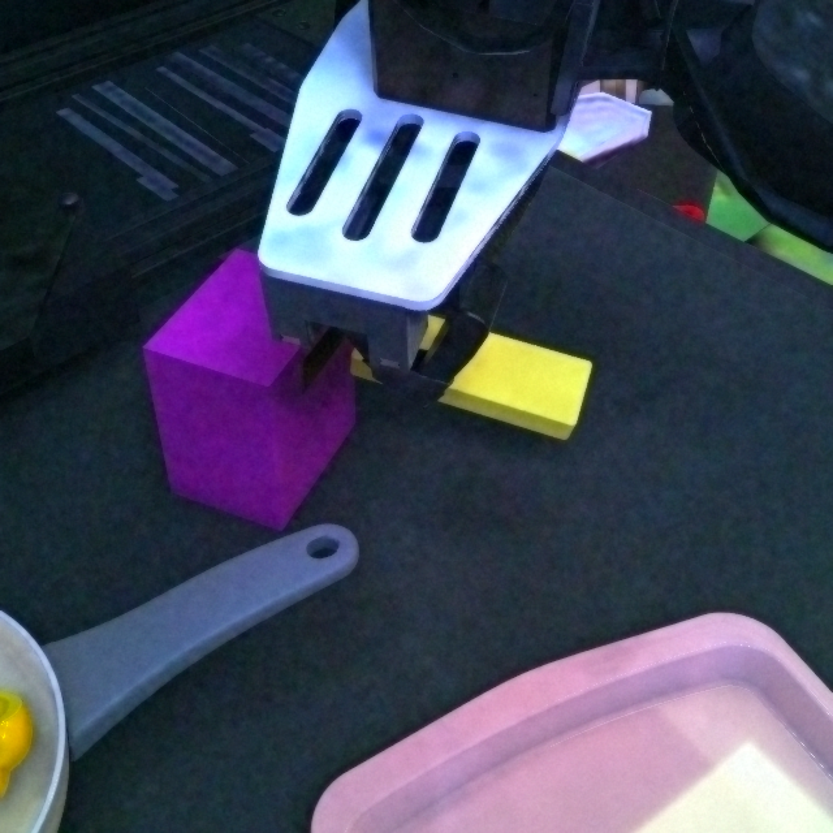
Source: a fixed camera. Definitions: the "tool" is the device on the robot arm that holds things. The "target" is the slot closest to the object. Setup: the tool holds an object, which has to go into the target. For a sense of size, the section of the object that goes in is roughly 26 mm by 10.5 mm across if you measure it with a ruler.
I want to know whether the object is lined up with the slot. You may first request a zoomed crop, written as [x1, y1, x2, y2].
[220, 80, 700, 560]
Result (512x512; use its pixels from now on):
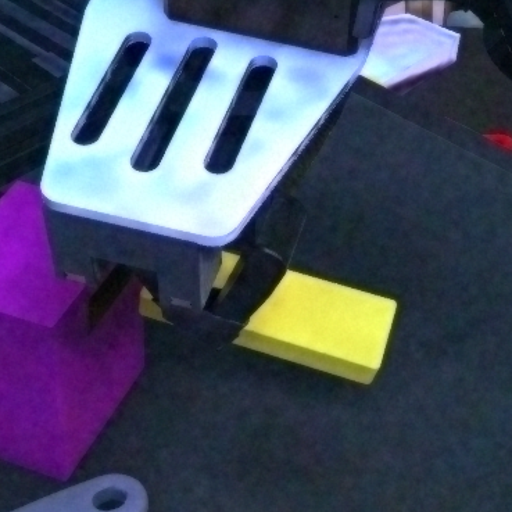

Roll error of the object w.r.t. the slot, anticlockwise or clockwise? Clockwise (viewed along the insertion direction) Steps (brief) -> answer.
Across its leading end, its midline runs from (137, 304) to (165, 243)
Matched to the slot, that would run from (137, 299) to (165, 249)
So it's rolled about 12° anticlockwise
=> anticlockwise

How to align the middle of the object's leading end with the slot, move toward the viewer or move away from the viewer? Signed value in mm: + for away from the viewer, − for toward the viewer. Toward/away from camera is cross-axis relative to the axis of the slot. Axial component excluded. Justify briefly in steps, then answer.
Leading end at (151, 273), slot at (110, 289)
Gap along the axis ≈ 4.1 mm
Pushed straight in, it lands at (139, 270)
Its miss has a component of 22.8 px away from the viewer
Scale that way ≈ 1.16 px/mm
Offset = 22.8 / 1.16 = 19.7 mm
=> -19.7

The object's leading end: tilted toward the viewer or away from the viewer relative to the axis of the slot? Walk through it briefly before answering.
Leading end at (151, 273)
50 mm back along its center line: (303, 319)
If it were straight, that would be at (300, 317)
The difference has a component of 4.6 px away from the viewer
At about 0.69 px/mm, that's 4.6 / 0.69 = 6.7 mm
Its back end leans asin(6.7 / 50) = 8° that way, so its leading end points toward the viewer
=> toward

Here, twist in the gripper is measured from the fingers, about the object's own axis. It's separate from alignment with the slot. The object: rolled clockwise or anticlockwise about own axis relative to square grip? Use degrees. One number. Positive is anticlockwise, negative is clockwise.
3

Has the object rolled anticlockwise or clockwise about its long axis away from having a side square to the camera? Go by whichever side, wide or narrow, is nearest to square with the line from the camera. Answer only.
clockwise
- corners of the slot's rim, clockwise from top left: (130, 247), (131, 278), (90, 332), (88, 301)
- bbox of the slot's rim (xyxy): [88, 247, 131, 332]
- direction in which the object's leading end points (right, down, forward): [-0.95, -0.29, 0.14]
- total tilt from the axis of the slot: 8 degrees
